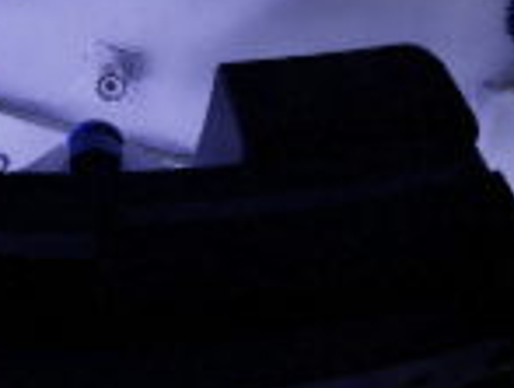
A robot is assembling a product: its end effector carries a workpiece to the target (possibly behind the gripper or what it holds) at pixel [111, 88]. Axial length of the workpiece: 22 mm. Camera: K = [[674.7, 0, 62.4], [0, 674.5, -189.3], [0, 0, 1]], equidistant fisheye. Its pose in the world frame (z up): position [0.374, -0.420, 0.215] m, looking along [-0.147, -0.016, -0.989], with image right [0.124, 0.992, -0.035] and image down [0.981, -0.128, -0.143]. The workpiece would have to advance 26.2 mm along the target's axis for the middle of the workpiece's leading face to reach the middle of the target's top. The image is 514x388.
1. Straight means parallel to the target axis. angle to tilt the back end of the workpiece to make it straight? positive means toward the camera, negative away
+9.6°
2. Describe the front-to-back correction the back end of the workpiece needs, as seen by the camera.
Leaning toward the camera
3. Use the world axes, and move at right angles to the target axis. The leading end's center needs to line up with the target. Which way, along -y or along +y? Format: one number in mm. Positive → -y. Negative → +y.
-6
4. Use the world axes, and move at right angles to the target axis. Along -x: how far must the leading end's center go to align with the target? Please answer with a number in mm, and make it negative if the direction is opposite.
7
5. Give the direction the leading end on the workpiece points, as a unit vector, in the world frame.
[-0.17, 0.01, -0.99]
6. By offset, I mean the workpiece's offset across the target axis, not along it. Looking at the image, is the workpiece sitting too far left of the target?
Yes
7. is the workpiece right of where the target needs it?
no
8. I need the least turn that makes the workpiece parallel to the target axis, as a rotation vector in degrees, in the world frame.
[-1, -10, 0]
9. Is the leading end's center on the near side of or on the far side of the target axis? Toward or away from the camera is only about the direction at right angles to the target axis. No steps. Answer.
Far side
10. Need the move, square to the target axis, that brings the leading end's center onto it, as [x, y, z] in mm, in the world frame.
[-7.1, 5.6, 0.0]
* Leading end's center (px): (95, 143)
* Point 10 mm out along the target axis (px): (112, 97)
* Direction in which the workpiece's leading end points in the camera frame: [0.03, -0.02, 1.00]
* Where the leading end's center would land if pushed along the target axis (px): (94, 113)
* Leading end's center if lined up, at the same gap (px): (114, 115)
